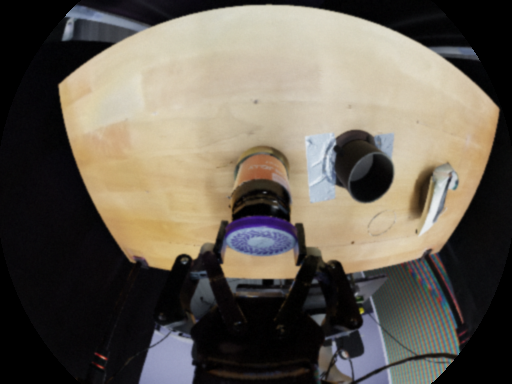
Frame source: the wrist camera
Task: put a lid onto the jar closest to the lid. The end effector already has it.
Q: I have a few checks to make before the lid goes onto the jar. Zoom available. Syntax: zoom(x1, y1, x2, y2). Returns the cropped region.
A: zoom(180, 150, 310, 280)
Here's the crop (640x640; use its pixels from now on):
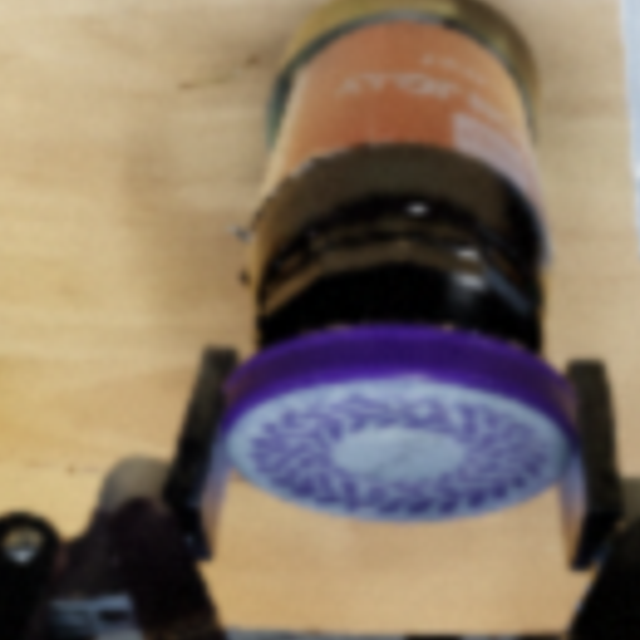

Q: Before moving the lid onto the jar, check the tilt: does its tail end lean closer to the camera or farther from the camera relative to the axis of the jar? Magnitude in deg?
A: Farther, 16°

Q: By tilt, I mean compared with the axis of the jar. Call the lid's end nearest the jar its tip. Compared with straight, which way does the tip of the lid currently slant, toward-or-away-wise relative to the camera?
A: Toward the camera

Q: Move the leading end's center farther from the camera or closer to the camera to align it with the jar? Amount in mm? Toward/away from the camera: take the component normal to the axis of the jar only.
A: Farther, 4.8 mm

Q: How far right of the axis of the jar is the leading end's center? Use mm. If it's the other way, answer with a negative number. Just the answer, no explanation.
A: 0.6
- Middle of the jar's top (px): [397, 378]
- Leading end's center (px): [399, 418]
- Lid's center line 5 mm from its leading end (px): [398, 442]
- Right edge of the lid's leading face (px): [575, 420]
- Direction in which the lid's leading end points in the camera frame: [0.04, -0.76, 0.65]
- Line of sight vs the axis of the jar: 44°
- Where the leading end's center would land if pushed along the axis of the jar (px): [401, 361]
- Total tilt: 16°
